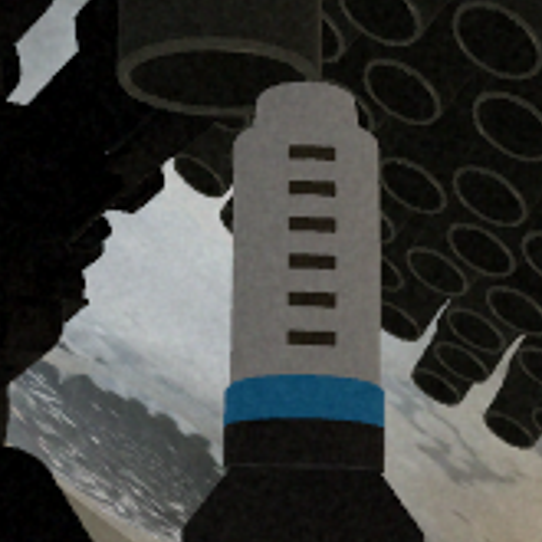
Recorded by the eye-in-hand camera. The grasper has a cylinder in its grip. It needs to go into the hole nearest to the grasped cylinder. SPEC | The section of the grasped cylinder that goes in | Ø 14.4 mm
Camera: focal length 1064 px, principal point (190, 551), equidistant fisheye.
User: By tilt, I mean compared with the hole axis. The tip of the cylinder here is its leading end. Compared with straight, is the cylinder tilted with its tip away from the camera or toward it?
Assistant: It's tilted with its tip away from the camera.
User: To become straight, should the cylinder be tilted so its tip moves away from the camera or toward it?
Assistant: It should be tilted so its tip moves toward the camera.
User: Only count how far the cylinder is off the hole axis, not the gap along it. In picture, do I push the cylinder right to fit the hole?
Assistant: No
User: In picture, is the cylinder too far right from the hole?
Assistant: Yes
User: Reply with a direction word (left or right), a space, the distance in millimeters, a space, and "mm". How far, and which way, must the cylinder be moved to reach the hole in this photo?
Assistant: left 9.1 mm
